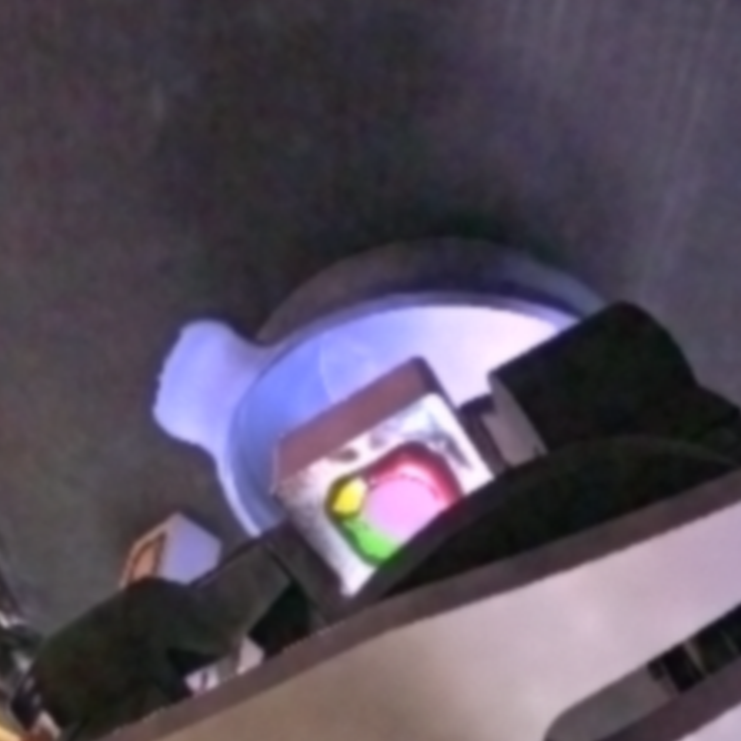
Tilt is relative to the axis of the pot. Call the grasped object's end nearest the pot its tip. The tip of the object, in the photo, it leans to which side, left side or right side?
left

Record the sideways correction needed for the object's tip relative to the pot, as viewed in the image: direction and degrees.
Right, 8.4°

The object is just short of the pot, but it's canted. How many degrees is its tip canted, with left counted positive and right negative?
+8.4°

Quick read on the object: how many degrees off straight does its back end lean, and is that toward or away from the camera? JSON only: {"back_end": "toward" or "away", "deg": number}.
{"back_end": "toward", "deg": 18.2}

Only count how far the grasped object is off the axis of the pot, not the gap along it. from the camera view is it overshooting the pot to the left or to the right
to the left

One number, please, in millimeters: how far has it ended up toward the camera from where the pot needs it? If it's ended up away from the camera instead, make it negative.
+21.6 mm
